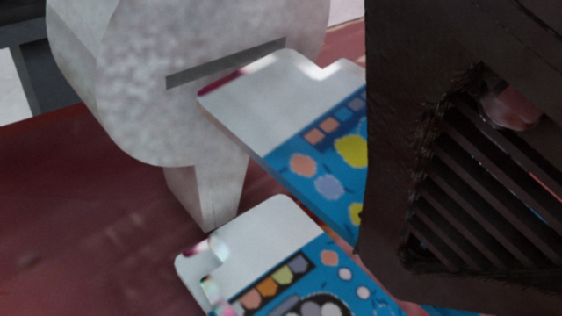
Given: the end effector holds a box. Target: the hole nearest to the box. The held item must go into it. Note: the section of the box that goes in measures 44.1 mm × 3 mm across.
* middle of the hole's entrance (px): (230, 61)
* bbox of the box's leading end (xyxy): [192, 46, 284, 99]
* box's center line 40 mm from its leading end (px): (340, 149)
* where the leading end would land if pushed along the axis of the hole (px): (230, 60)

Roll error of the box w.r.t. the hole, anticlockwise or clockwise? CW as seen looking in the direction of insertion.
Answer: clockwise

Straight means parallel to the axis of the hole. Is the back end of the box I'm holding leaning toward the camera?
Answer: No.

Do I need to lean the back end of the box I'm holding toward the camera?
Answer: Yes.
